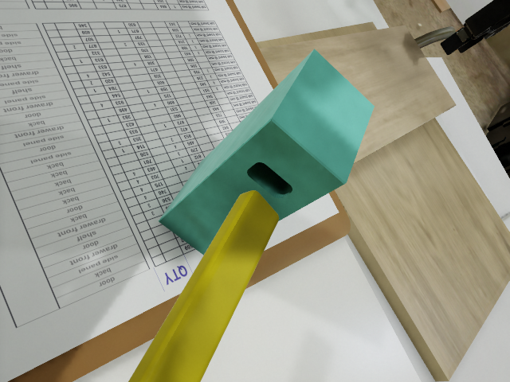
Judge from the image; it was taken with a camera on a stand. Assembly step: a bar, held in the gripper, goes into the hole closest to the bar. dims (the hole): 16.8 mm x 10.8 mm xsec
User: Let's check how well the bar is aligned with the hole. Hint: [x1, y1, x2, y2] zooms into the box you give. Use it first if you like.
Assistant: [160, 80, 430, 350]
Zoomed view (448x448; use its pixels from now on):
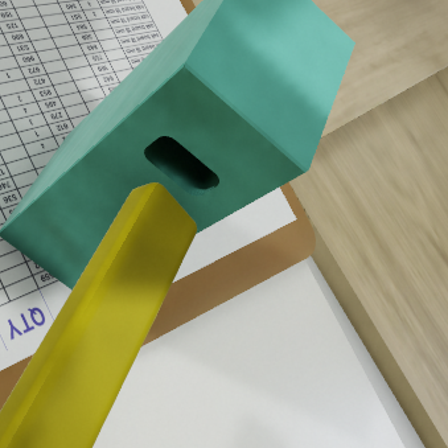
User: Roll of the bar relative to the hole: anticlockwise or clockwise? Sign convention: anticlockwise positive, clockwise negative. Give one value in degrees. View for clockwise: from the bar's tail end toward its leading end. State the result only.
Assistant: -13
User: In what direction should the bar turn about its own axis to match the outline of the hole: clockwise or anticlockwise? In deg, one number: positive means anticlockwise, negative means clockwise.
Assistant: 13
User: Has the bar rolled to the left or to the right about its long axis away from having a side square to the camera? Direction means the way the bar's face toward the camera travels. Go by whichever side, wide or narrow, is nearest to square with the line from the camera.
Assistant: right
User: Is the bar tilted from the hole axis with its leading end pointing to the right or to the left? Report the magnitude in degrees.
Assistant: 0°
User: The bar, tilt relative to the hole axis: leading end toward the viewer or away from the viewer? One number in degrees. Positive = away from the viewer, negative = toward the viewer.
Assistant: 1
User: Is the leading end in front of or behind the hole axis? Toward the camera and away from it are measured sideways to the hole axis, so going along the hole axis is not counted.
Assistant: in front
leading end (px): [167, 205]
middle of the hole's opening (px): [181, 167]
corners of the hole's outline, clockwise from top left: [139, 153], [165, 131], [224, 181], [195, 199]
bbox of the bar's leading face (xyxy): [135, 178, 199, 231]
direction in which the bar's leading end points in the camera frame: [0.39, -0.68, 0.62]
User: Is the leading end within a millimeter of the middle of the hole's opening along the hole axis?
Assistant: no
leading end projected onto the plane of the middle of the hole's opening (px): [188, 164]
